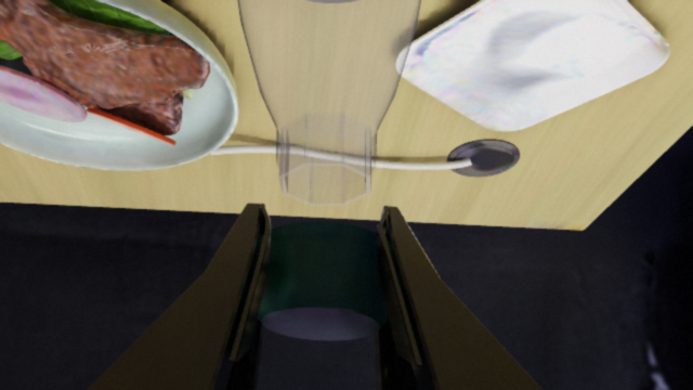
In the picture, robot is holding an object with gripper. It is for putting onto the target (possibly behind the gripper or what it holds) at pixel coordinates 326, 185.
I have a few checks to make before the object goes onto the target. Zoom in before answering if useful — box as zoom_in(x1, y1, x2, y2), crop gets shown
zoom_in(150, 90, 440, 380)
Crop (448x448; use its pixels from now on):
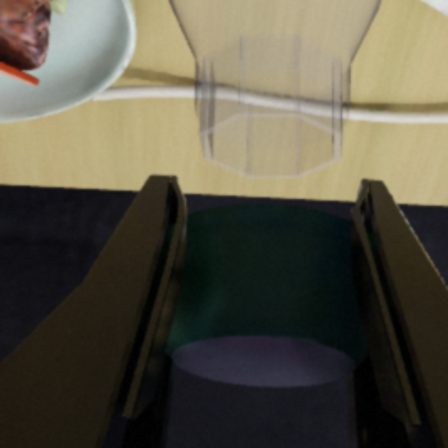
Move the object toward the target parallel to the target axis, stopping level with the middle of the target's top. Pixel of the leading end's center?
[272, 139]
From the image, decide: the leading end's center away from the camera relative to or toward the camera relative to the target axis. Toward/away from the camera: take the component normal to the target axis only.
toward
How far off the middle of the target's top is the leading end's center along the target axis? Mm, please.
18.8 mm
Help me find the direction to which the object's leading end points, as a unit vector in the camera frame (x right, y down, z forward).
[0.04, -0.89, 0.45]
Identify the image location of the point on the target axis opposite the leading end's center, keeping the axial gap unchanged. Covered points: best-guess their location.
[270, 252]
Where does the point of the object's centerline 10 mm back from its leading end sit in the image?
[266, 307]
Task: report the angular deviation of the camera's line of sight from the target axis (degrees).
62
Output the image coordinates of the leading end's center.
[270, 245]
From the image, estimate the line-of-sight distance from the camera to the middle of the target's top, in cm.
17.0 cm
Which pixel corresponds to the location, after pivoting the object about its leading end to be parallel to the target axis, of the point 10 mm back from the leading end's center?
[269, 307]
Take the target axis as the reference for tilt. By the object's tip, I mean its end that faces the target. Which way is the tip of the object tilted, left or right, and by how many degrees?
Right, 2 degrees
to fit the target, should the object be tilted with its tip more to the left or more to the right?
left
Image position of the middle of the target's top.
[272, 147]
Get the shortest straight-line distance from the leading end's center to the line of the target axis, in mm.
3.0
